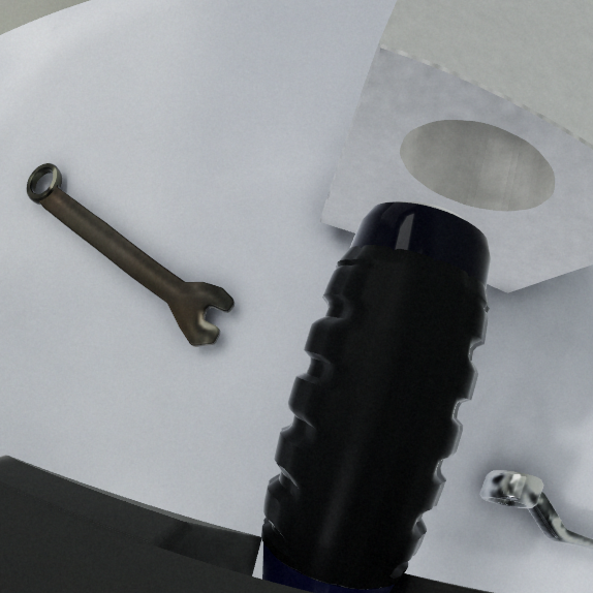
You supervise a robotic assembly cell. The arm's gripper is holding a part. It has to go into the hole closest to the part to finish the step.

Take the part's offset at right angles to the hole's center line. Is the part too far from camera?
No

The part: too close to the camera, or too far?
Too close

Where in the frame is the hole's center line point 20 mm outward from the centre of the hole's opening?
[460, 238]

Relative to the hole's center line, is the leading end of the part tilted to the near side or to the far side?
Near side

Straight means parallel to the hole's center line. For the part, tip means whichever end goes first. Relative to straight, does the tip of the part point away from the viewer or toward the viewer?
toward

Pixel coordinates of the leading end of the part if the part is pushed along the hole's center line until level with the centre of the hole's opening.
[453, 137]

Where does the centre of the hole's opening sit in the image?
[476, 170]

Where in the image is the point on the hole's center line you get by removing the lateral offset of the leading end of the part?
[458, 246]

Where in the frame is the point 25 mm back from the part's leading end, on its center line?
[400, 329]

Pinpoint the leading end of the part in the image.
[432, 217]
